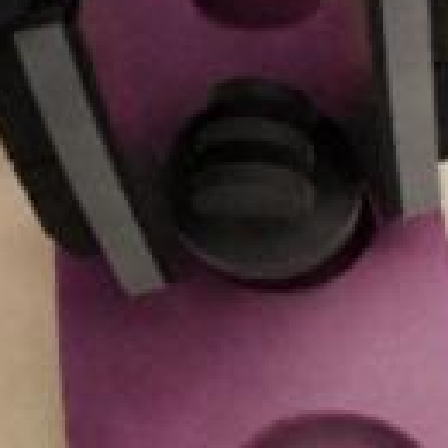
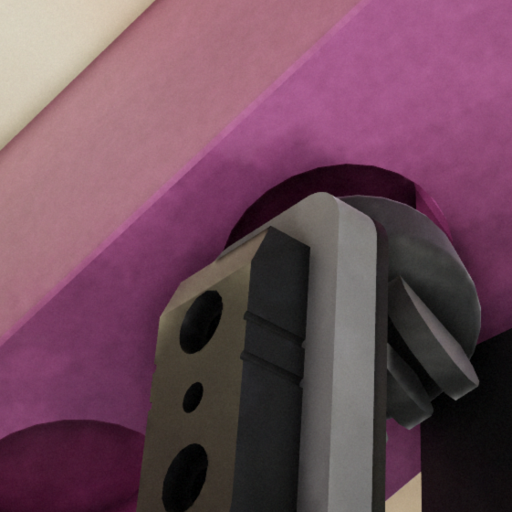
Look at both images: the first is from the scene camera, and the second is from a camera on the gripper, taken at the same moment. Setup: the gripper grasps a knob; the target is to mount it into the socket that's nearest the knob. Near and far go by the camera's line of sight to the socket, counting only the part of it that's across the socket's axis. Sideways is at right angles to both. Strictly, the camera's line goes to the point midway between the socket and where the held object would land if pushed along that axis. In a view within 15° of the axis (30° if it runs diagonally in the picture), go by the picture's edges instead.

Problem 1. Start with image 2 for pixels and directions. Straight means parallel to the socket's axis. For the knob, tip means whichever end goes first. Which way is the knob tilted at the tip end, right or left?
Right
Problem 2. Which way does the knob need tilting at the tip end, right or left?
Left
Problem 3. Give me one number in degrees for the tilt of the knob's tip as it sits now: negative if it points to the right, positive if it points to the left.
-3°
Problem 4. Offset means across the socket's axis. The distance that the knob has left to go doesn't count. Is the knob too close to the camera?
No.
